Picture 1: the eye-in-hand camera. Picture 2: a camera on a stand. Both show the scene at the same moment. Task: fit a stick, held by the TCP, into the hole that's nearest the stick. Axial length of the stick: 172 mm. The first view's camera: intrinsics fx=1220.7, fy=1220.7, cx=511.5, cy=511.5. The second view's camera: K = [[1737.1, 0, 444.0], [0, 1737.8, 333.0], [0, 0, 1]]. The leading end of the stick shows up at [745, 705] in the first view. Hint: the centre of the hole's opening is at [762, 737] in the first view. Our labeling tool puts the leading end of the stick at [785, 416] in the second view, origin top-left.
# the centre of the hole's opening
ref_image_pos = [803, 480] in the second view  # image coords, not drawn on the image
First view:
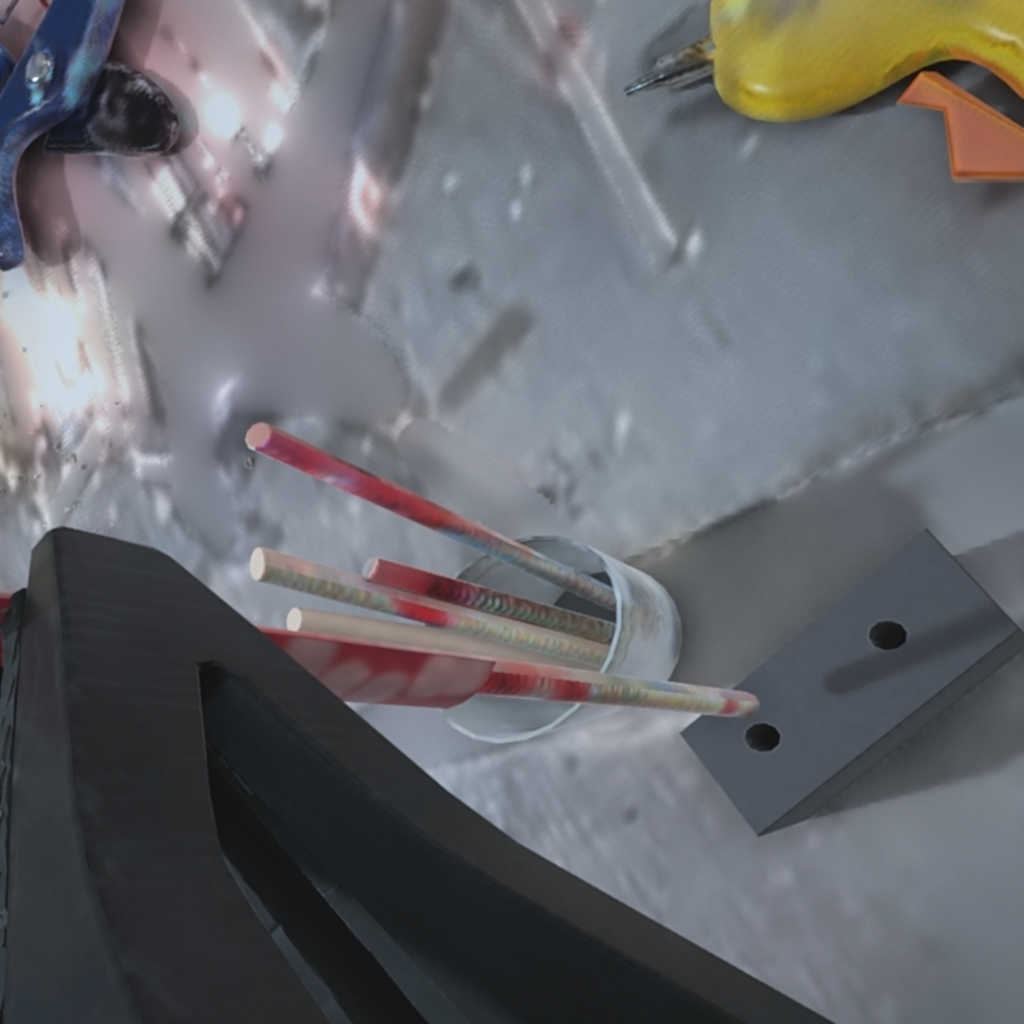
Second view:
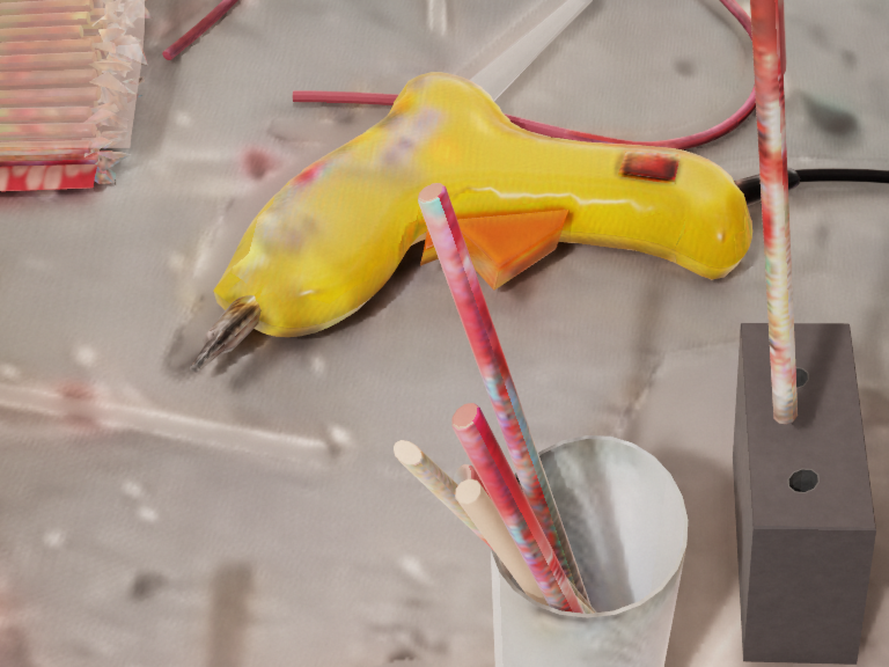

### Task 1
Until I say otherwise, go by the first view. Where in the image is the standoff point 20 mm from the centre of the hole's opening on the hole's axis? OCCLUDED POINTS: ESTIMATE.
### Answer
[733, 738]
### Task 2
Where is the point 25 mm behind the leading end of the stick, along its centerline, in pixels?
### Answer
[686, 698]
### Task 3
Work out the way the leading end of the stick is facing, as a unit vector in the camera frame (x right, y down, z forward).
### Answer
[0.53, 0.17, 0.83]
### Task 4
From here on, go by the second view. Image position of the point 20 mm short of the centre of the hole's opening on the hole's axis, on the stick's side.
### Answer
[810, 410]
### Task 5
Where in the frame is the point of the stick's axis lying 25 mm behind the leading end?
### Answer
[781, 329]
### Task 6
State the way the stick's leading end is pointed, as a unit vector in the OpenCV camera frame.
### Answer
[0.17, 0.68, 0.71]
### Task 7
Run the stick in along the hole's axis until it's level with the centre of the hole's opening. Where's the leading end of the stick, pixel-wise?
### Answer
[781, 465]
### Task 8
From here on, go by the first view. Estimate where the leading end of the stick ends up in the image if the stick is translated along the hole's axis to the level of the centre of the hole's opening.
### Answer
[764, 705]
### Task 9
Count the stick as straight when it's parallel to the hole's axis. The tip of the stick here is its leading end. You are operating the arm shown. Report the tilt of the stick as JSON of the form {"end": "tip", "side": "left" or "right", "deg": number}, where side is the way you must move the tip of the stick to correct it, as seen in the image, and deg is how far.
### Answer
{"end": "tip", "side": "left", "deg": 7}
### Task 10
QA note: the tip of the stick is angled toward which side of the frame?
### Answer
Right
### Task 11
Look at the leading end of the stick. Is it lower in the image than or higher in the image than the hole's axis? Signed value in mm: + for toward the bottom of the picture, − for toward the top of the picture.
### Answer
-6
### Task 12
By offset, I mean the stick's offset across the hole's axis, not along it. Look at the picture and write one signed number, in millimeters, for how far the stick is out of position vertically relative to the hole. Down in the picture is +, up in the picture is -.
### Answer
-6 mm
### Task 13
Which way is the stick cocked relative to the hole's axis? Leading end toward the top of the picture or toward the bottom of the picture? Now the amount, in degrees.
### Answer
2 degrees down
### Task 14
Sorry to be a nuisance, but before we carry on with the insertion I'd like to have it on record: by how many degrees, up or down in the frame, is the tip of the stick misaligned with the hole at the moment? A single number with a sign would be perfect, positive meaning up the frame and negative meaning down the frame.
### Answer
-2°
